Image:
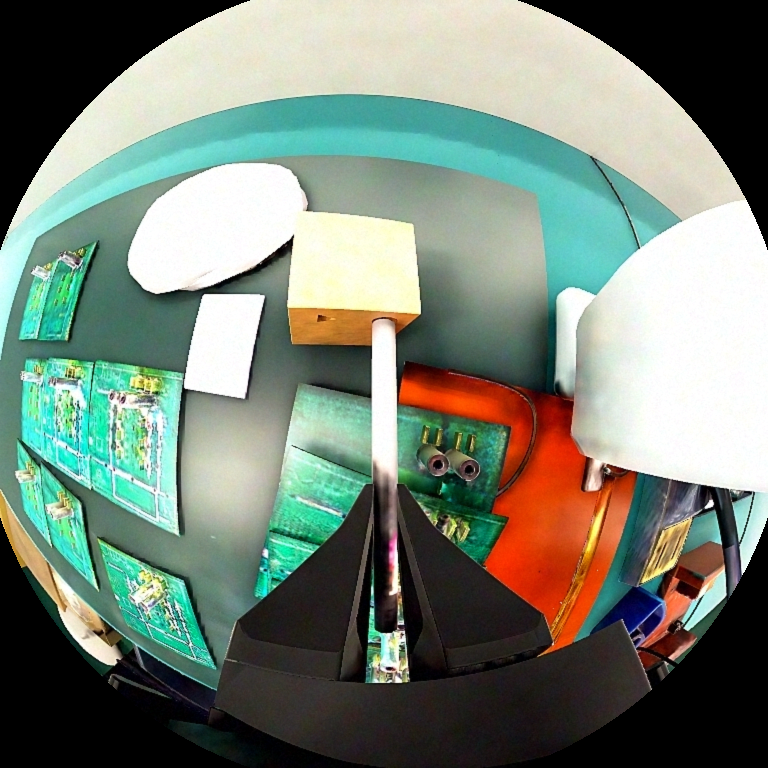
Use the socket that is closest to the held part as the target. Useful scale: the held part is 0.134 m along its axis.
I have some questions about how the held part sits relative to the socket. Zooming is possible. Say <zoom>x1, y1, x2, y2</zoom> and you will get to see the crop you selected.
<zoom>340, 300, 450, 410</zoom>
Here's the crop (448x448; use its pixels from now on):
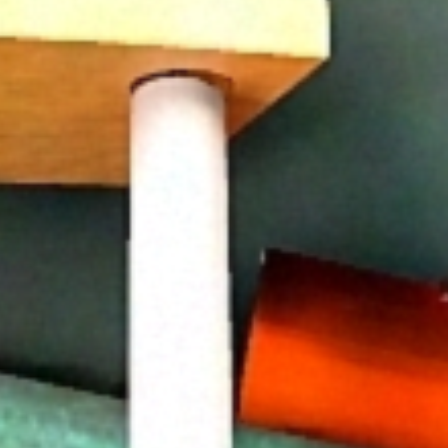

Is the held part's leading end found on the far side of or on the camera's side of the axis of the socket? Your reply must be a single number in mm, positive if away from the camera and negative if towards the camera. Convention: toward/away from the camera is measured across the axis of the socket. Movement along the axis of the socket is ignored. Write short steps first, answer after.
Leading end at [177, 94], socket at [181, 86]
Gap along the axis ≈ 1.0 mm
Pushed straight in, it lands at [177, 85]
Its miss has a component of 1.3 px towards the camera
Scale that way ≈ 2.9 px/mm
Offset = 1.3 / 2.9 = 0.4 mm
=> -0.4

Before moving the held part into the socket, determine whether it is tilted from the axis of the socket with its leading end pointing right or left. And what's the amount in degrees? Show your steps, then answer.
Leading end at [177, 94]
30 mm back along its center line: [179, 368]
If it were straight, that would be at [188, 374]
The difference has a component of 7.7 px left
At about 9.93 px/mm, that's 7.7 / 9.93 = 0.8 mm
Its tail end leans asin(0.8 / 30) = 2° that way, so its leading end points right
=> Right, 2°

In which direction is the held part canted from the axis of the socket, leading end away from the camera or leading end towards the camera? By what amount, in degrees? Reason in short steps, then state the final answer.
If it were straight, the held part would be seen about 72° from end-on
It's seen about 63° from end-on
Its tail end leans 72 - 63 = 9° towards the camera, so its leading end points away from the camera
=> Away, 9°

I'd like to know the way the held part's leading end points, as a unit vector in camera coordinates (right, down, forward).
[-0.01, -0.97, 0.25]
